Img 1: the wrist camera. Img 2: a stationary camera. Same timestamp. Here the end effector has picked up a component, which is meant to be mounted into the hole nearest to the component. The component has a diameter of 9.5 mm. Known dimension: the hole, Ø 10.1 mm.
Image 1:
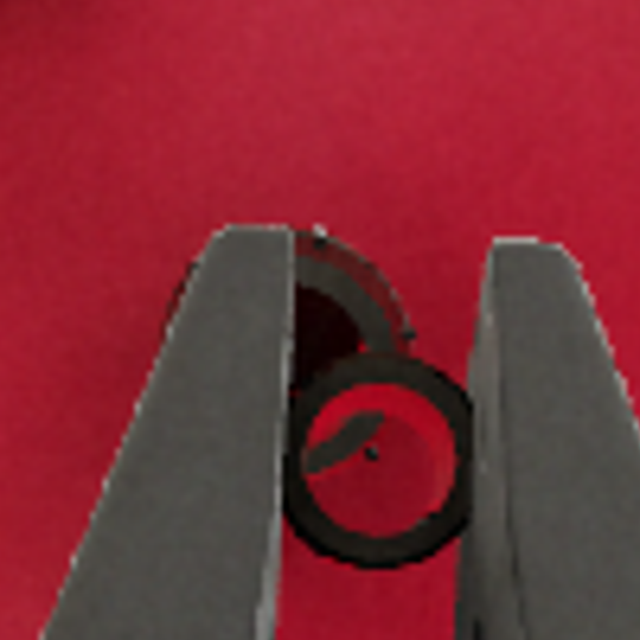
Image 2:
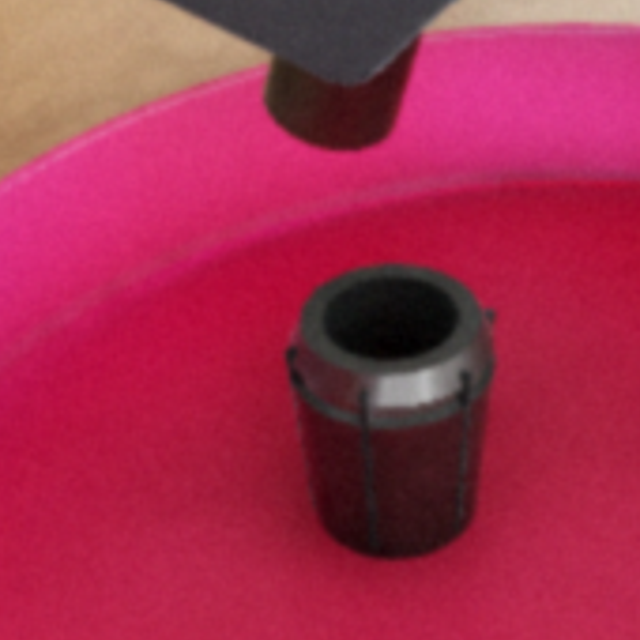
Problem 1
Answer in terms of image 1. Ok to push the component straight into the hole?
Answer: No. Tilt the component's rear end 17 degrees down in the image, pivoting on its leading end. Shift the component 5.1 mm left and 1.5 mm up in the image. Then guide it straight in.

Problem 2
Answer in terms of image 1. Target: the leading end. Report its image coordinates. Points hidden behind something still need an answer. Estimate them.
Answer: [370, 475]

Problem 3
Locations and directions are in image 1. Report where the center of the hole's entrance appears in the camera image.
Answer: [282, 367]

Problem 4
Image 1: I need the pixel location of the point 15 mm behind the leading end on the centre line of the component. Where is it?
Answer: [379, 459]

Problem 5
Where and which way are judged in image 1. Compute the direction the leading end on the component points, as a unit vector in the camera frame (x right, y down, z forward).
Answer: [-0.02, 0.28, 0.96]

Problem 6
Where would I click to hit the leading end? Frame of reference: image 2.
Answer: [329, 107]

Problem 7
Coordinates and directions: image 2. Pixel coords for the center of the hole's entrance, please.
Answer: [390, 317]

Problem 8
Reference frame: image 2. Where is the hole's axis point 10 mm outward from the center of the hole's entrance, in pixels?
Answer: [386, 205]

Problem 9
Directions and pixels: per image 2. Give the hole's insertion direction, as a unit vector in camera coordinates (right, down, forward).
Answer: [0.02, 0.90, 0.44]

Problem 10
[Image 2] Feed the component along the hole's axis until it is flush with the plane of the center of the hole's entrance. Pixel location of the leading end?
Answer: [340, 351]

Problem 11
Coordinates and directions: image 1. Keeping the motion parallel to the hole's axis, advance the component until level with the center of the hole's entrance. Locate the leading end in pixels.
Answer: [369, 391]

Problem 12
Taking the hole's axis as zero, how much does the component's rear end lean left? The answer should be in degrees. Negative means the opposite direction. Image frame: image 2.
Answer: -14

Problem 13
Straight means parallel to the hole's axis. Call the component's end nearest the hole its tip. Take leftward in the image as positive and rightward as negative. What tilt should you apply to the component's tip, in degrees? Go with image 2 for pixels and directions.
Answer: -14°
